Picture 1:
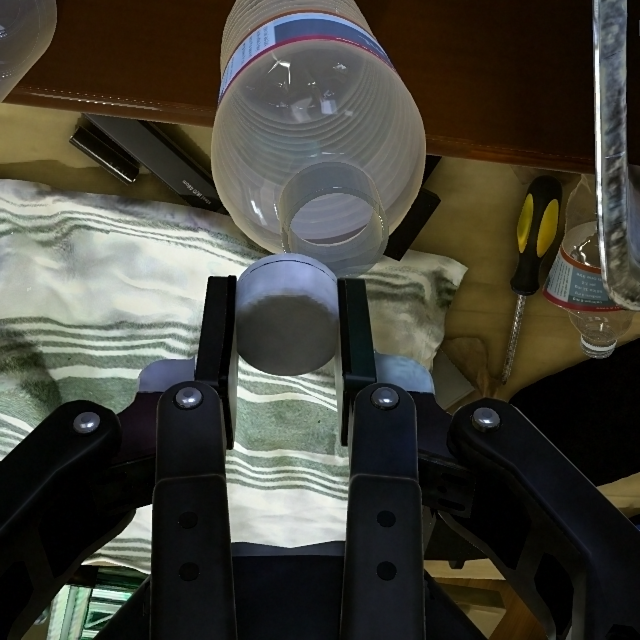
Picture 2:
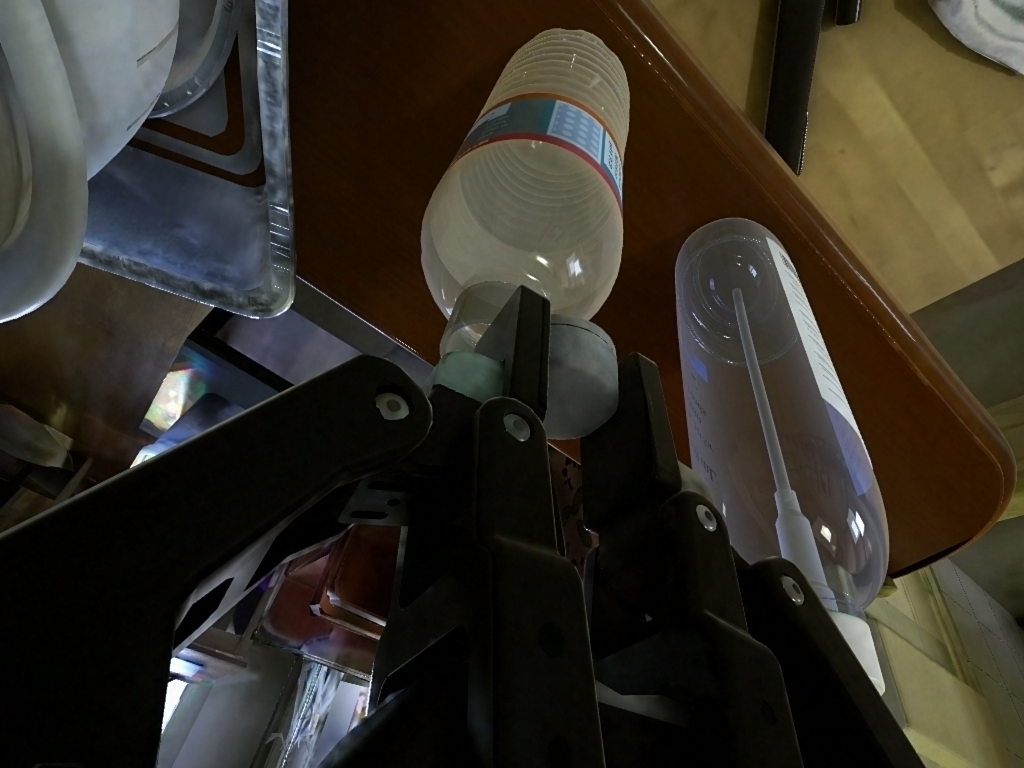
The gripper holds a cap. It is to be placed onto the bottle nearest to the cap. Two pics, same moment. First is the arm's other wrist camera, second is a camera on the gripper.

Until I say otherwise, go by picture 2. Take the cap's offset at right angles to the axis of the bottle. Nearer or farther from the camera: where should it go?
farther
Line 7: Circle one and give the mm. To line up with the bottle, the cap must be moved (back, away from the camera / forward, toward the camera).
Back, away from the camera, 9 mm
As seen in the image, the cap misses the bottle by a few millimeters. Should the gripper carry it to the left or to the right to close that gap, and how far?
To the left, 17 mm
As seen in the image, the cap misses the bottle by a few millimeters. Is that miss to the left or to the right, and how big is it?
To the right, 17 mm
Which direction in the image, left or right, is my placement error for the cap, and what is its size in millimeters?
Right, 17 mm
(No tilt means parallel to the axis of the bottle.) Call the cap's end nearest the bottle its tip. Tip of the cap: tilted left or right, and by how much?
Left by 4°
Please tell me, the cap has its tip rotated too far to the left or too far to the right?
Too far to the left.
